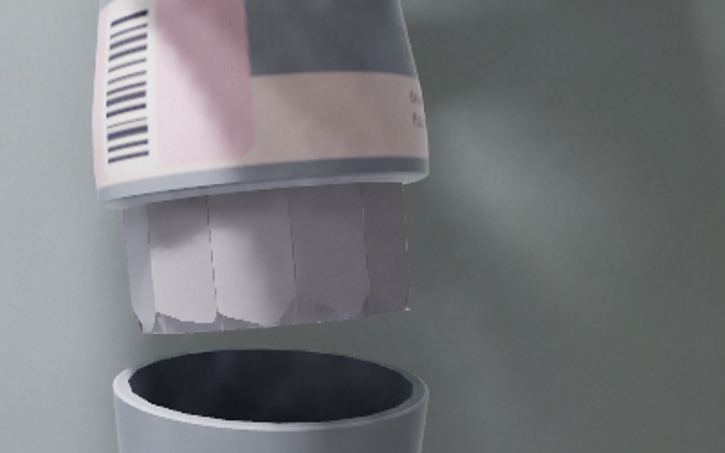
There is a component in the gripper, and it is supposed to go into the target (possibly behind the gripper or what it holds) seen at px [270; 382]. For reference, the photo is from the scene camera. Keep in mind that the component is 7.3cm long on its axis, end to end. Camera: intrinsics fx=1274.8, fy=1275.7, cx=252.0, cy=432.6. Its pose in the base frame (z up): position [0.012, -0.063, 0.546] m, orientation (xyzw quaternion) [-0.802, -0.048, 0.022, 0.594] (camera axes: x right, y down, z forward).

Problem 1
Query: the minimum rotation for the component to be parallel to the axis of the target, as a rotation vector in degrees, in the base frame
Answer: [9, 7, 0]
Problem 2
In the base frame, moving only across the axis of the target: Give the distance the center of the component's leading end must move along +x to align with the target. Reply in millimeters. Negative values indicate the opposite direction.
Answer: -0.3
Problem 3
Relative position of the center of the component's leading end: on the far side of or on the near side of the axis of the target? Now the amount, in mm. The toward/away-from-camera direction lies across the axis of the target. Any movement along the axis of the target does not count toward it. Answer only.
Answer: far side, 0.1 mm
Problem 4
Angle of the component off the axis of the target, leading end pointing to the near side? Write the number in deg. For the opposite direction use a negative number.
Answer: 10
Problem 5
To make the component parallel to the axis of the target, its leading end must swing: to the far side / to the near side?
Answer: far side
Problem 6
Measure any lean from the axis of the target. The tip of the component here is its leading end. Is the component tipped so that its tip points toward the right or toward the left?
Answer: Its tip points toward the right.
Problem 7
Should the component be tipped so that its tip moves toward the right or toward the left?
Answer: Its tip should move toward the left.
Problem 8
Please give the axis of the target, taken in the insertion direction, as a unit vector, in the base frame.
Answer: [0.00, 0.00, -1.00]
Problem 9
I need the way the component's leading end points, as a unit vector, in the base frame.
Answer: [0.13, -0.16, -0.98]
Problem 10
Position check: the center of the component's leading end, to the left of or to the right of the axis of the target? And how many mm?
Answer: right, 0.3 mm
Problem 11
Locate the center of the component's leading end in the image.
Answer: (274, 320)
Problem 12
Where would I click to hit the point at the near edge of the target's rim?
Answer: (269, 423)
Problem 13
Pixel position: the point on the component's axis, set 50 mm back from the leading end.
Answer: (247, 12)
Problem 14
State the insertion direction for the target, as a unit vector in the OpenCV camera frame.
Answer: [-0.02, 0.96, 0.29]
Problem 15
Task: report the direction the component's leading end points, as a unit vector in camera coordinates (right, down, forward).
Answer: [0.09, 0.99, 0.13]
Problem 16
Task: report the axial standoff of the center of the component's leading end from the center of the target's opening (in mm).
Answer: 10.8 mm
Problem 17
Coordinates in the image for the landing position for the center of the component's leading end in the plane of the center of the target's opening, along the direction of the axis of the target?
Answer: (272, 382)
